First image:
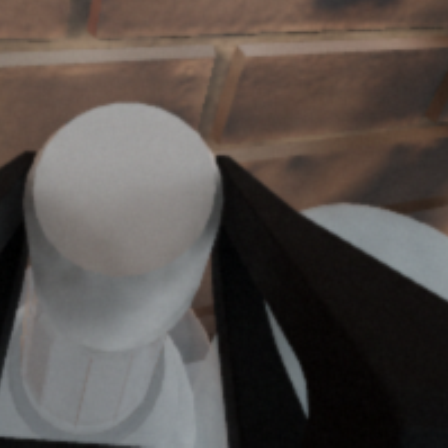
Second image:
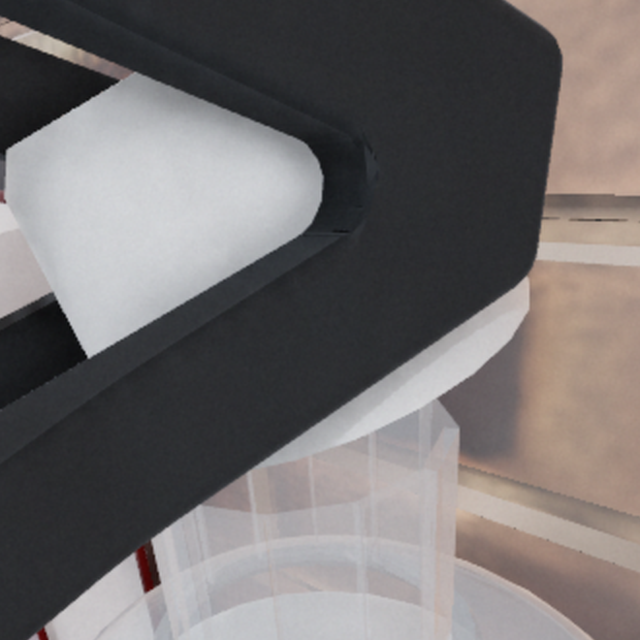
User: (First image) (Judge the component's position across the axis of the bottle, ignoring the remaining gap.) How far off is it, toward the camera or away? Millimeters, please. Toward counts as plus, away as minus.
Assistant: -2.6 mm
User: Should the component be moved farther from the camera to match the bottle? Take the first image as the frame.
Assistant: No
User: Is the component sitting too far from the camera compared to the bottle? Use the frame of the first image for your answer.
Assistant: Yes
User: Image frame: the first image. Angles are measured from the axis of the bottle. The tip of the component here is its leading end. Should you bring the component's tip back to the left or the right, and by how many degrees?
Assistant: The left, 3.8°
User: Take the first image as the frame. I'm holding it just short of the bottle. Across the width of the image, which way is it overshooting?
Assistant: To the right.
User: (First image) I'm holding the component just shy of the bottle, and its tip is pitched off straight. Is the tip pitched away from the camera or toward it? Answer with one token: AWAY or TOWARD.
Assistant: AWAY
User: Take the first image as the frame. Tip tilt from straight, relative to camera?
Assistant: 14.8° away from the camera.
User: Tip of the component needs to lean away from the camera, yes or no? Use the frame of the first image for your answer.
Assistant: No
